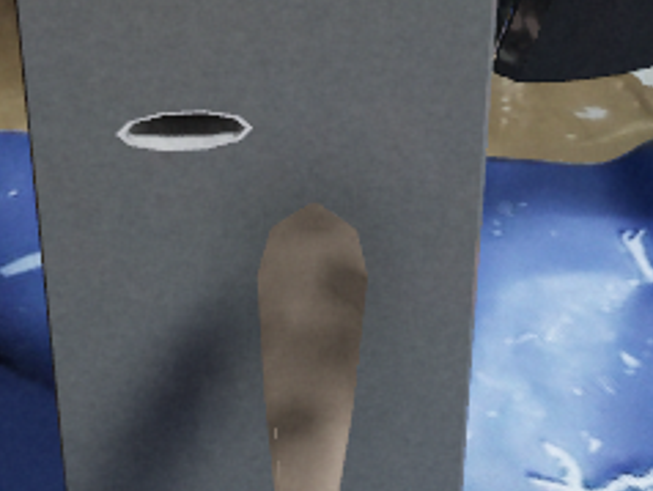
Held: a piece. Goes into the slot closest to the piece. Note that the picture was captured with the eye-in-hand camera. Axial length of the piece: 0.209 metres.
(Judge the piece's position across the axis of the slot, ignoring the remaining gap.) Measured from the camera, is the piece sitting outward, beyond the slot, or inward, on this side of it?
Outward

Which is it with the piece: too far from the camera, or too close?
Too far from the camera, 3 mm.

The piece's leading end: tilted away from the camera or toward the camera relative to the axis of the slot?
Toward

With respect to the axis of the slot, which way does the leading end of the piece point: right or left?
Right

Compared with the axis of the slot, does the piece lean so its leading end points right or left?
Right
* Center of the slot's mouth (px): [184, 131]
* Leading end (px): [314, 206]
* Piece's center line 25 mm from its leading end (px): [309, 414]
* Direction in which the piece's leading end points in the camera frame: [0.00, -0.74, 0.68]
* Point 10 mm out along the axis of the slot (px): [190, 192]
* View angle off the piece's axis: 42°
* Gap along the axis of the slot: 11 mm
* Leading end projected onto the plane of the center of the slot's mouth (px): [302, 141]
